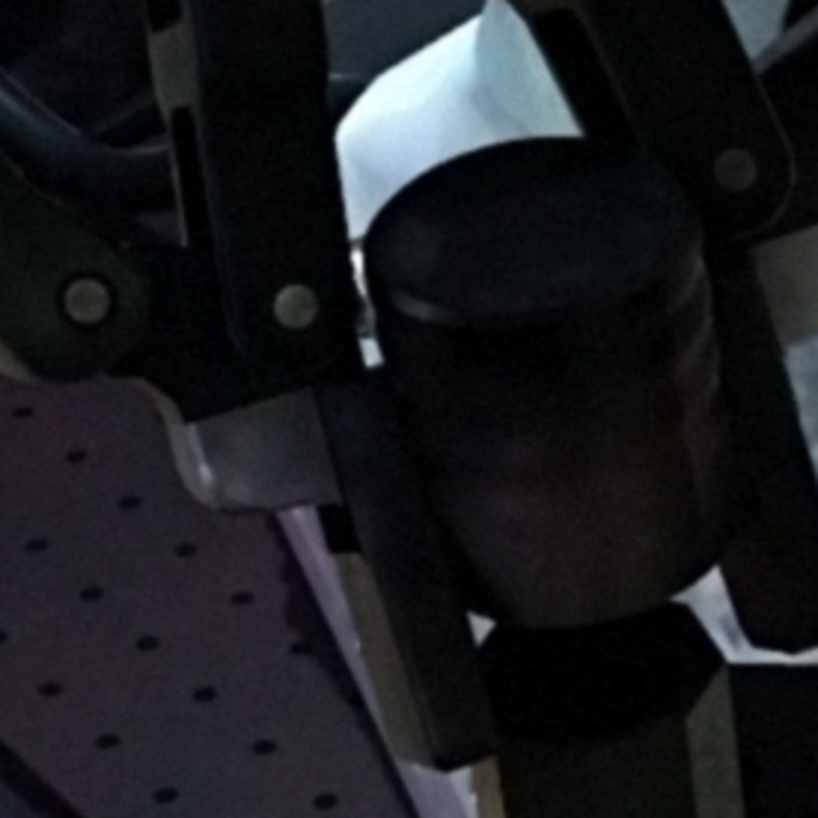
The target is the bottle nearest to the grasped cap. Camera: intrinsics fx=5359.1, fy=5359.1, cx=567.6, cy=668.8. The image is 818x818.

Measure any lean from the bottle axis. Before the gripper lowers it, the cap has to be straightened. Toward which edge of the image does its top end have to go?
Right
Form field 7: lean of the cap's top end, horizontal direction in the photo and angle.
Left, 2°
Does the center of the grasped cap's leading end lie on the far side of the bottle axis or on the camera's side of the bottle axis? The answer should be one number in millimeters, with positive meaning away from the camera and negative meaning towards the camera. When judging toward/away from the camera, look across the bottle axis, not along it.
3.5
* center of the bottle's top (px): (591, 667)
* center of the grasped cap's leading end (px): (578, 527)
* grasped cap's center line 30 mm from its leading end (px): (533, 262)
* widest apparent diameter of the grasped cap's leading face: 329 px
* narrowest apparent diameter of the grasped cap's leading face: 191 px
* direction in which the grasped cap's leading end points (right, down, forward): [0.14, 0.78, 0.61]
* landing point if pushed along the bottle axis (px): (593, 645)
